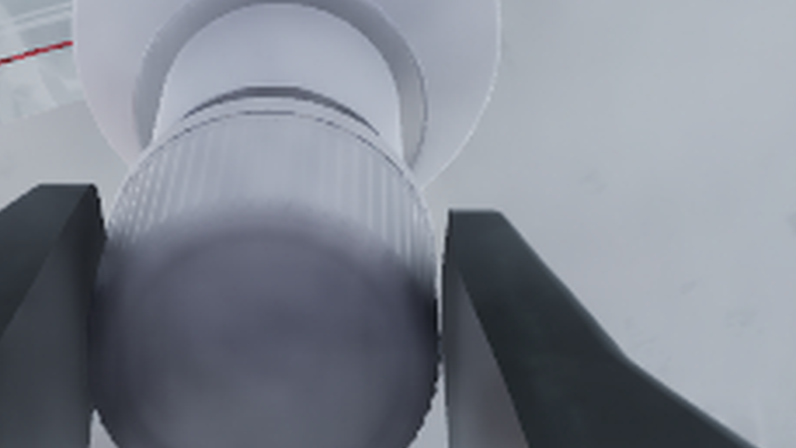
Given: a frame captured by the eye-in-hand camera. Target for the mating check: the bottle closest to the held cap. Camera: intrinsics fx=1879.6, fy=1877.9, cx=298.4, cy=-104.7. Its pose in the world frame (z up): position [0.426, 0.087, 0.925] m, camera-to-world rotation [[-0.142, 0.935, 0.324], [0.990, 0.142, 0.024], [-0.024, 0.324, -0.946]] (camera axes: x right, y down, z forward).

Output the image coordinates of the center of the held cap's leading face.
[270, 249]
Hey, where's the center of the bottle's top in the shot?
[273, 205]
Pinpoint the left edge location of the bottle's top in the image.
[140, 195]
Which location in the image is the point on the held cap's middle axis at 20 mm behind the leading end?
[260, 365]
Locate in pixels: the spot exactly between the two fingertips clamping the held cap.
[261, 170]
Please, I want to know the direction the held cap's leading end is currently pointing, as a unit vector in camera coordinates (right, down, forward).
[0.03, -0.26, 0.97]
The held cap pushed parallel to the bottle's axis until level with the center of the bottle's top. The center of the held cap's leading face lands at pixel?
[272, 232]
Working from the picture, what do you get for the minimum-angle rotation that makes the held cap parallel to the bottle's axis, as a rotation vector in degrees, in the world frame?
[-1, 4, 0]
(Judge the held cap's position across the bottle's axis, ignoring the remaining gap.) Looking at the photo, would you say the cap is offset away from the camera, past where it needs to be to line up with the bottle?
Yes
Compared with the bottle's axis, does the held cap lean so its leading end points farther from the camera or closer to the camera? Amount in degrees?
Farther, 3.9 degrees
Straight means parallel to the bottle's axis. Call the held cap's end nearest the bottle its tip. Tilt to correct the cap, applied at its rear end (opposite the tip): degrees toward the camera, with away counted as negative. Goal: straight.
-3.9°
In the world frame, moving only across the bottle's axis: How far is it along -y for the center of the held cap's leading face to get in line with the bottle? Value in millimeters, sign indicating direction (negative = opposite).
0.3
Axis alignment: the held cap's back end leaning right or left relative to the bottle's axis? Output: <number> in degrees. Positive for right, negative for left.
-0.4
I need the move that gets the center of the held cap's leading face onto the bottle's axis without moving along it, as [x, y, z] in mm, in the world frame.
[-2.6, -0.3, 0.0]
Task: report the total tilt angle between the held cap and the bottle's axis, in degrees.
4.0 degrees
